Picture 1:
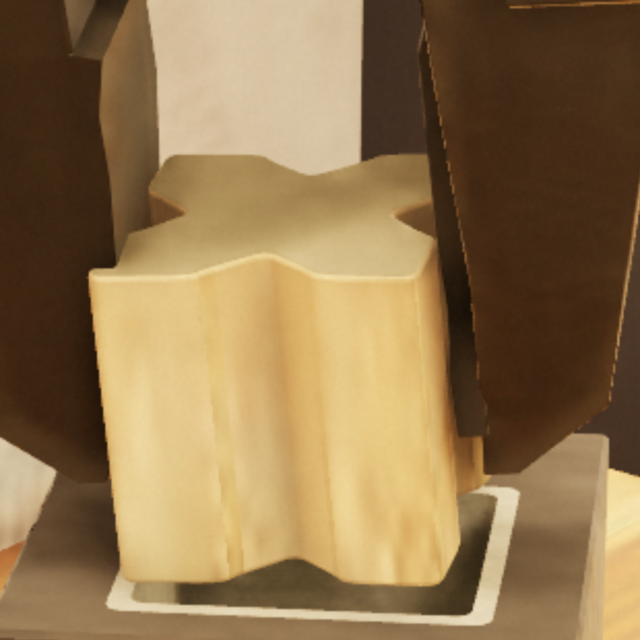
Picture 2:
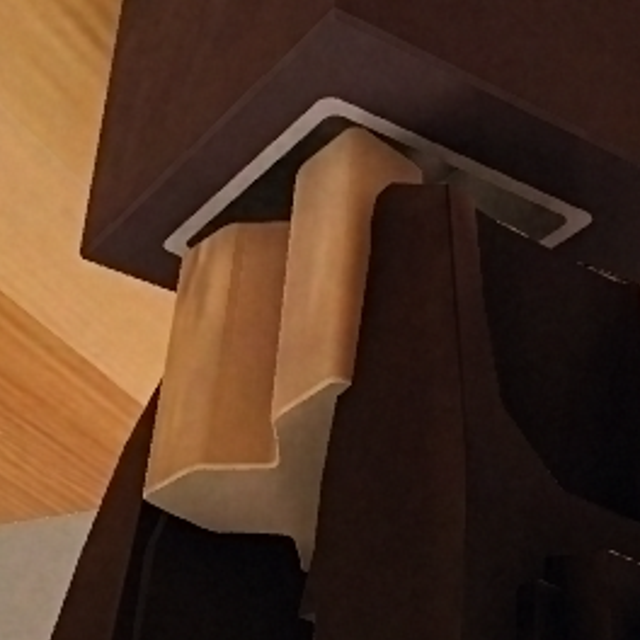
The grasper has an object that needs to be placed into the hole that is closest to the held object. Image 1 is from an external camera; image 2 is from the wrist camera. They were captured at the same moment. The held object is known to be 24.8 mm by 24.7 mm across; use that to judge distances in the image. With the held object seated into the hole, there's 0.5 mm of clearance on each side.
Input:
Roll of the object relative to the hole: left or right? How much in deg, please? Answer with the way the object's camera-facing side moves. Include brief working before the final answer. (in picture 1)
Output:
Across its leading end, its midline runs from [160, 512] to [475, 516]
Matched to the hole, that would run from [156, 520] to [478, 508]
So it's rolled about 6° left
Answer: left, 6 deg

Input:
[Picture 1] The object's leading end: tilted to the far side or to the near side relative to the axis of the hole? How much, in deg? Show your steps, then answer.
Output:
If it were straight, the object would be seen about 69° from end-on
It's seen about 65° from end-on
Its tail end leans 69 - 65 = 4° to the near side, so its leading end points to the far side
Answer: far side, 4 deg

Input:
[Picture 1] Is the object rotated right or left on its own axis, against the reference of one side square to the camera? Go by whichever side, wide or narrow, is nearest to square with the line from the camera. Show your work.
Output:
Across its leading end, its midline runs from [160, 512] to [475, 516]
Square to the camera, that would run from [155, 530] to [478, 498]
So it's rolled about 15° left
Answer: left

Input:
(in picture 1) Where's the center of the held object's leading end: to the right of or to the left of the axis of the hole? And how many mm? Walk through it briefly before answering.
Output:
Leading end at [317, 514], hole at [320, 546]
Gap along the axis ≈ 2.8 mm
Pushed straight in, it lands at [316, 548]
Its miss has a component of 3.2 px left
Scale that way ≈ 13.11 px/mm
Offset = 3.2 / 13.11 = 0.2 mm
Answer: left, 0.2 mm

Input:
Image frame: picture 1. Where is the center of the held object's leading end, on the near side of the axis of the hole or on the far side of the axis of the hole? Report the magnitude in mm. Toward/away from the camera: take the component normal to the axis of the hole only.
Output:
near side, 0.4 mm

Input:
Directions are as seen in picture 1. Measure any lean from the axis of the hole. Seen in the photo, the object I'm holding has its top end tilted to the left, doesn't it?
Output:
Yes

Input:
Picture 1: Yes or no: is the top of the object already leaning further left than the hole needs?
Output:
yes
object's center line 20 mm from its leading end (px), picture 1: [294, 272]
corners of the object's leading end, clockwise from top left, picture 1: [198, 444], [504, 447], [444, 589], [119, 584]
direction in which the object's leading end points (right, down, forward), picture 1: [0.05, 0.92, 0.39]
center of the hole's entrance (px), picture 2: [370, 233]
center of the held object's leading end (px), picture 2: [367, 257]
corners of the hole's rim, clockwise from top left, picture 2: [178, 246], [332, 111], [573, 220], [401, 331]
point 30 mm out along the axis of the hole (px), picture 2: [359, 551]
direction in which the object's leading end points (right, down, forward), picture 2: [0.06, -0.75, 0.66]
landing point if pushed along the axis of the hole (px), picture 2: [368, 231]
